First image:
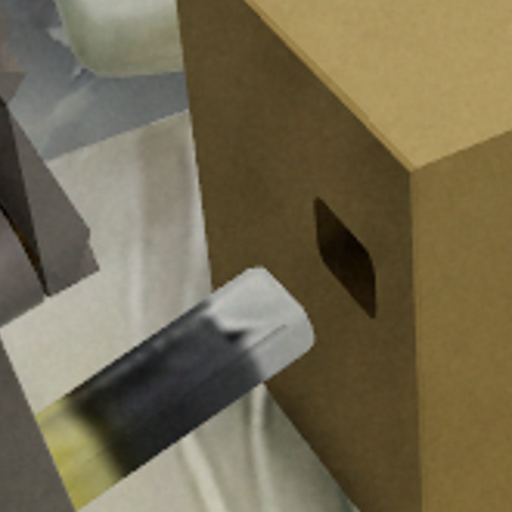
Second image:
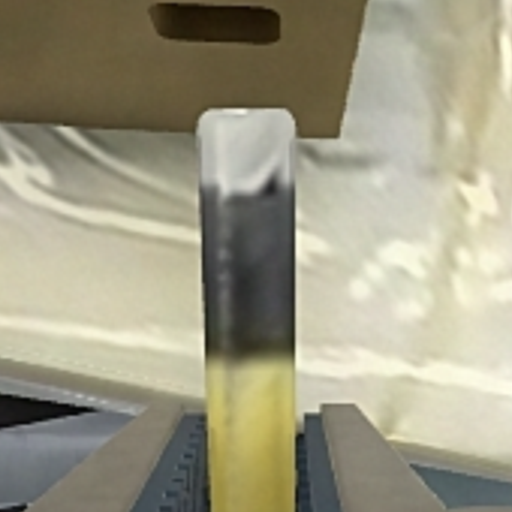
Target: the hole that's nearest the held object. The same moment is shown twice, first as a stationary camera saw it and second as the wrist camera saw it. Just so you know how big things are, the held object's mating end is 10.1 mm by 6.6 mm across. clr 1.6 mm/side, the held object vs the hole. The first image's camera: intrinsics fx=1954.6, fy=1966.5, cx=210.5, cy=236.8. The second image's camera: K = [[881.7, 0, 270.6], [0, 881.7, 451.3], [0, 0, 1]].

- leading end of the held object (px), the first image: (290, 301)
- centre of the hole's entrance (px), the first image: (345, 257)
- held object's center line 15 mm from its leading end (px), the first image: (173, 382)
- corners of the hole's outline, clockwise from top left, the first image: (313, 189), (374, 258), (377, 326), (318, 257)
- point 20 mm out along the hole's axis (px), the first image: (178, 326)
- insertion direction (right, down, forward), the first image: [0.89, -0.36, 0.28]
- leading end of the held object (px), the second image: (246, 109)
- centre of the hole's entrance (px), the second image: (216, 24)
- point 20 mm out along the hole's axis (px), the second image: (208, 223)
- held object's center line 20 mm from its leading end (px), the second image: (250, 305)
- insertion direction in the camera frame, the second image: [0.05, -0.99, -0.09]
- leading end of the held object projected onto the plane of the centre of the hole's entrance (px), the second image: (250, 23)
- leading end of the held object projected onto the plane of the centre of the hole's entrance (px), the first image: (361, 271)
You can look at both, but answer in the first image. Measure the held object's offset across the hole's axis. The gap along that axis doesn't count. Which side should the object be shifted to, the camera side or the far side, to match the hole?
The far side, 3 mm.
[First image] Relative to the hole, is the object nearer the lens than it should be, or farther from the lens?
Nearer
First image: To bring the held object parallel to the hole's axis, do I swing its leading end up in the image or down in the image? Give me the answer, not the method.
down
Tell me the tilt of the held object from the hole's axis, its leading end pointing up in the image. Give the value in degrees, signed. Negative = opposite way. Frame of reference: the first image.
+12
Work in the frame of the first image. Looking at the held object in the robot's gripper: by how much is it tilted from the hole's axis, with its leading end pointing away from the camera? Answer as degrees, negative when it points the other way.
-7
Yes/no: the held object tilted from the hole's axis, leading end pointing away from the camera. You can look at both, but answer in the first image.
no
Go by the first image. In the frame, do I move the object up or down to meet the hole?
up
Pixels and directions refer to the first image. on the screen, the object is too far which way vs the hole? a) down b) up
a
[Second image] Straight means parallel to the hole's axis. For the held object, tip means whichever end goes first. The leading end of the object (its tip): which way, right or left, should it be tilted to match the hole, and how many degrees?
Right, 4°
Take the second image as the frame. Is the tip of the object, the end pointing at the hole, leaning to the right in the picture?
No
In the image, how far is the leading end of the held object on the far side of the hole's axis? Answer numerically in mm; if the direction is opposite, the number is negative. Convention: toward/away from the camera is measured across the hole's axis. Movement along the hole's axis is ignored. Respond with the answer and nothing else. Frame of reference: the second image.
-1
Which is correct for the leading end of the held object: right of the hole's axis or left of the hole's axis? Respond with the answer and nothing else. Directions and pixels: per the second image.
right
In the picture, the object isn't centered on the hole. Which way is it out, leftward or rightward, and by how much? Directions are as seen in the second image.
Rightward, 3 mm
